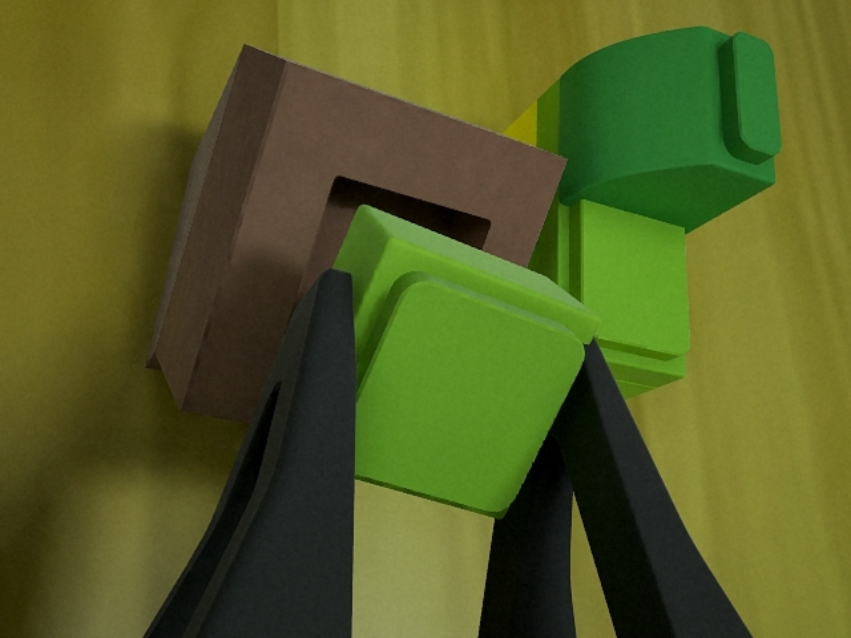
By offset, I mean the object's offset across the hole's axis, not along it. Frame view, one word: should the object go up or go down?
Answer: down
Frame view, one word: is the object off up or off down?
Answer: up
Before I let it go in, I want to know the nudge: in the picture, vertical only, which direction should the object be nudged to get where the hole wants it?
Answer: Down
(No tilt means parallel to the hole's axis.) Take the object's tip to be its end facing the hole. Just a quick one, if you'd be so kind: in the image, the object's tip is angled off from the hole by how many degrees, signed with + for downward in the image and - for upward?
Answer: +2°
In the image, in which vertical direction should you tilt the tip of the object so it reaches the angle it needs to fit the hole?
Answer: Up
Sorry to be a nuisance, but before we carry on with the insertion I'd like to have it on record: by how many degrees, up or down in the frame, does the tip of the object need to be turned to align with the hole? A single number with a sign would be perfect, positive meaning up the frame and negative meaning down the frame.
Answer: +2°
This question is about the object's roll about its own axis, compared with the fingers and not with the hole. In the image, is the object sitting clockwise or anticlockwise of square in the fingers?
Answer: clockwise
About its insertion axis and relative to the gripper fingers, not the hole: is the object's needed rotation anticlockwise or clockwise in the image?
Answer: anticlockwise
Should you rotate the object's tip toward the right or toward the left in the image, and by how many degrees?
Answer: Toward the left, 9°
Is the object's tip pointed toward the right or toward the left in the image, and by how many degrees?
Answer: Toward the right, 9°
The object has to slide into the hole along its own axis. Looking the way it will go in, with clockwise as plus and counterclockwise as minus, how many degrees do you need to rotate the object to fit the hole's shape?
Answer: -5°
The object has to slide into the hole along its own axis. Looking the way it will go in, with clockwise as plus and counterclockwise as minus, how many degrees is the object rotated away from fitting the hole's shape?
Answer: +5°
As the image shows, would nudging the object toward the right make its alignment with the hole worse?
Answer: No
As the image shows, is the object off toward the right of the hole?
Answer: No
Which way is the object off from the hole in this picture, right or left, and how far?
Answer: Left, 8 mm
